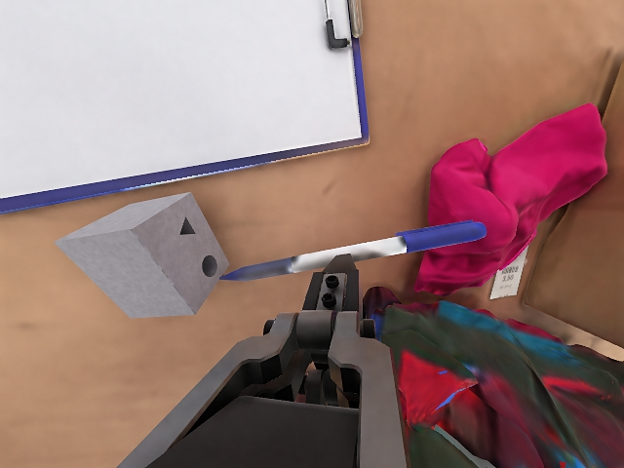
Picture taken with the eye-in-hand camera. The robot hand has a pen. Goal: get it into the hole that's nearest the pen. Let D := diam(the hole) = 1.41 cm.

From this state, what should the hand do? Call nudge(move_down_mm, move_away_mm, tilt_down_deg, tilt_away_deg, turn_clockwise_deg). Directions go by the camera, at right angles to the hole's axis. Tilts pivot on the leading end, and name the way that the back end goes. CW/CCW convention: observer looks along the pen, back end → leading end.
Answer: nudge(-8.6, 1.9, 5, -7, 0)
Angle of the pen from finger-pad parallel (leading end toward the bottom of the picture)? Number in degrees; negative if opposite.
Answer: -0.4
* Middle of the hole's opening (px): [209, 266]
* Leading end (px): [219, 278]
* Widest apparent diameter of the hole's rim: 22 px
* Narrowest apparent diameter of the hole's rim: 15 px
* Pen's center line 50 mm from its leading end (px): [297, 264]
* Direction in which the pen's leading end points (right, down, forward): [-0.98, 0.19, 0.08]
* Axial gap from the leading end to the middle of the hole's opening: 8 mm
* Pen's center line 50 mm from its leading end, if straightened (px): [295, 271]
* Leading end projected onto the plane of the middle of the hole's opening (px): [208, 279]
